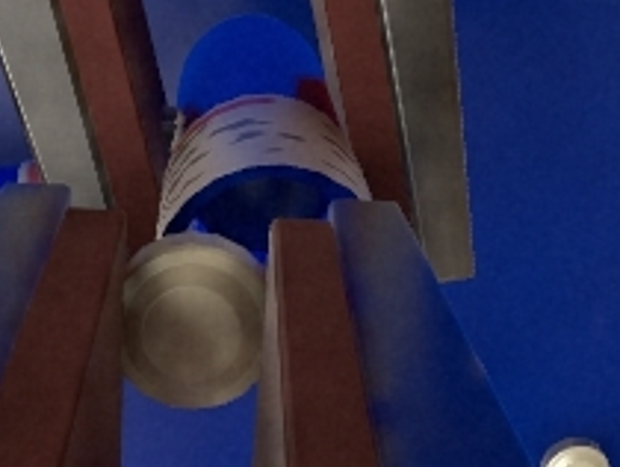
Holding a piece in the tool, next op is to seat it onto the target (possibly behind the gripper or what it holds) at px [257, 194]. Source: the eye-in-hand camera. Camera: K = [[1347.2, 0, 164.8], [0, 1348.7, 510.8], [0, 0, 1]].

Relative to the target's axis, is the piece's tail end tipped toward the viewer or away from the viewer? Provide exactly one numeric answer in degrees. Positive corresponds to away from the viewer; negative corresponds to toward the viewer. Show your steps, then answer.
If it were straight, the piece would be seen about 21° from end-on
It's seen about 18° from end-on
Its tail end leans 21 - 18 = 3° toward the viewer, so its leading end points away from the viewer
=> -3
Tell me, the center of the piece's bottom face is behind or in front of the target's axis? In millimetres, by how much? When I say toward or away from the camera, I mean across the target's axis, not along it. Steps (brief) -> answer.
Leading end at (193, 312), target at (257, 194)
Gap along the axis ≈ 23.3 mm
Pushed straight on, it lands at (201, 188)
Its miss has a component of 6.6 px toward the viewer
Scale that way ≈ 14.38 px/mm
Offset = 6.6 / 14.38 = 0.5 mm
=> in front, 0.5 mm
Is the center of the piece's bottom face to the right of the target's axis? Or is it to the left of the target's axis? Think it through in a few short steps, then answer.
Leading end at (193, 312), target at (257, 194)
Gap along the axis ≈ 23.3 mm
Pushed straight on, it lands at (201, 188)
Its miss has a component of 55.6 px to the left
Scale that way ≈ 14.57 px/mm
Offset = 55.6 / 14.57 = 3.8 mm
=> left
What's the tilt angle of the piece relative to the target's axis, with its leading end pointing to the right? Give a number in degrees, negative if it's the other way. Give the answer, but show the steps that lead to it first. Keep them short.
Leading end at (193, 312)
10 mm back along its center line: (187, 377)
If it were straight, that would be at (188, 389)
The difference has a component of 0.9 px to the left
At about 21.21 px/mm, that's 0.9 / 21.21 = 0.0 mm
Its tail end leans asin(0.0 / 10) = 0° that way
=> 0
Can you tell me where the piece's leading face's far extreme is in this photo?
(194, 391)
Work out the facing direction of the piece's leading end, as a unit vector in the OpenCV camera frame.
[0.05, -0.44, 0.90]
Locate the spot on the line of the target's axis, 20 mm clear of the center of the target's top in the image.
(263, 298)
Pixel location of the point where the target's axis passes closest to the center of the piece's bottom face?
(265, 320)
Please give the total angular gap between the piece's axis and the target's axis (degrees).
3°
